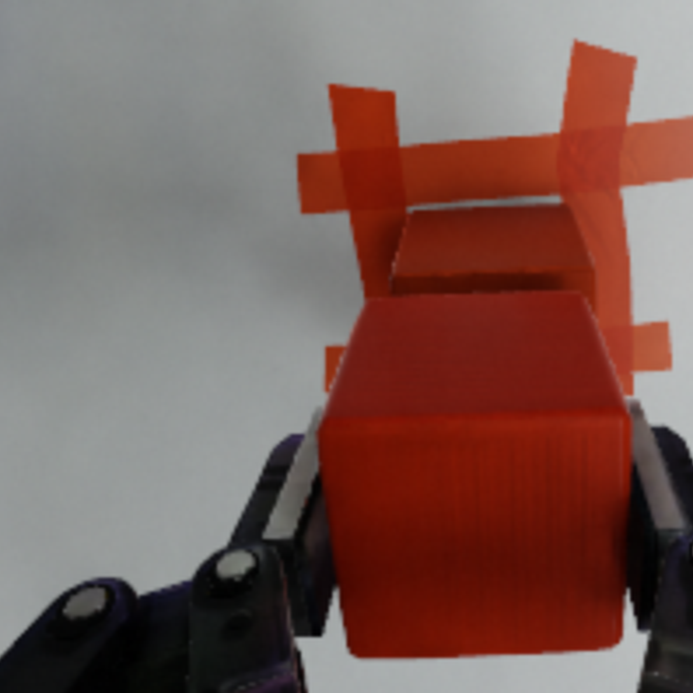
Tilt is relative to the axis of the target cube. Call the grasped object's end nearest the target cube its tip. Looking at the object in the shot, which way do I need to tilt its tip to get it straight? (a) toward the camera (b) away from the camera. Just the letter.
a
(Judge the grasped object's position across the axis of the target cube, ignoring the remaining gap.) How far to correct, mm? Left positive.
-4.2 mm
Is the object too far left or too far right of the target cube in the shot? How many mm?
Left, 4.2 mm
